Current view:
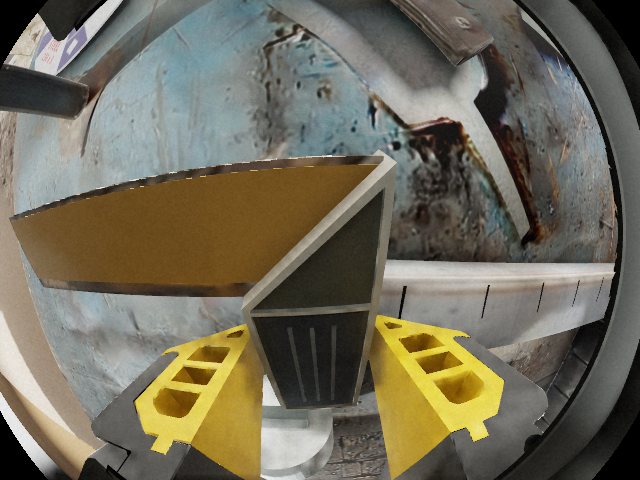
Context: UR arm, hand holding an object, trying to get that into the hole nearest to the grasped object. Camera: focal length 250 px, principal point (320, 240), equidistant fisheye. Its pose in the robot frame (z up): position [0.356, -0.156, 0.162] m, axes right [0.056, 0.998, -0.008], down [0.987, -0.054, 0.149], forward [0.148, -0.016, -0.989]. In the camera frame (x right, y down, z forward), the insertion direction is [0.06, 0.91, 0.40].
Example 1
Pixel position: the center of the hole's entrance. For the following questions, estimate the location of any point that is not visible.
(273, 416)
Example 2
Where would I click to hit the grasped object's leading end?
(318, 398)
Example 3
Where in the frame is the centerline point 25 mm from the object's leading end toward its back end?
(317, 379)
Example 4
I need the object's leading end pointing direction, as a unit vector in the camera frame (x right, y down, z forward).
[0.03, 0.85, 0.53]
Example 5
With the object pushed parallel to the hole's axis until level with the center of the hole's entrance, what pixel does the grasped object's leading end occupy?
(320, 414)
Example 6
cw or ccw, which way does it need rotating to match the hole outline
cw
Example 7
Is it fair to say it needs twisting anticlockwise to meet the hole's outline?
No
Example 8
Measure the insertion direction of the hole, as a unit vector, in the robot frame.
[0.96, 0.00, -0.26]
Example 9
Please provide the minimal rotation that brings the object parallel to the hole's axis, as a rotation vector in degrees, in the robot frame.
[0, -8, 1]
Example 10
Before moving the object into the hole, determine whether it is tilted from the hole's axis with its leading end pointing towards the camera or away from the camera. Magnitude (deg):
8 degrees away
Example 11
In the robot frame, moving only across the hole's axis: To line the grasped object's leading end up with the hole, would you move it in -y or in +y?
-y
